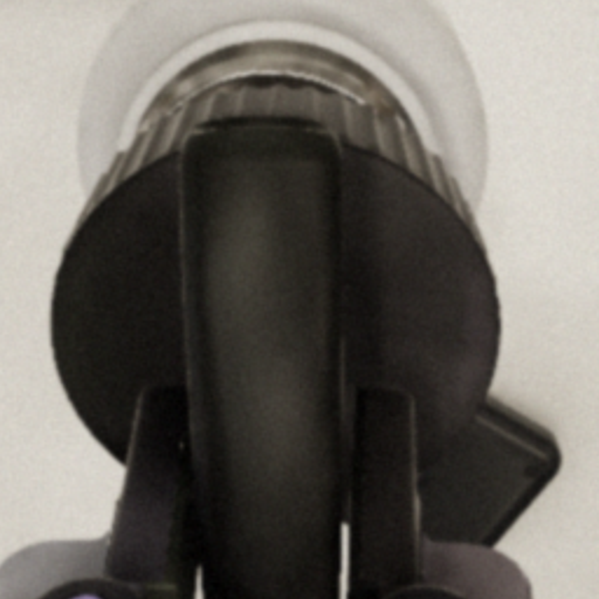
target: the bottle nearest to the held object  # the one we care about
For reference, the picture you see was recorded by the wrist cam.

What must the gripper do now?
Tilt the held object's tail end 2° left and 4° closer to the camera, pivoting on its leading end. Move the held object 2.8 mm left. Then slide it straight on.

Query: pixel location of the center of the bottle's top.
(273, 217)

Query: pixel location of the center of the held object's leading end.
(281, 277)

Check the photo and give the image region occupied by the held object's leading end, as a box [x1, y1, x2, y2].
[78, 83, 480, 439]

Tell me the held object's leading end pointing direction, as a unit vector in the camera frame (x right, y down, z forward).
[-0.05, -0.51, 0.86]

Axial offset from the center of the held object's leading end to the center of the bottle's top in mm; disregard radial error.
26.8 mm

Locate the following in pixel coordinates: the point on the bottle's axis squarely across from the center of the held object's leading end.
(264, 274)
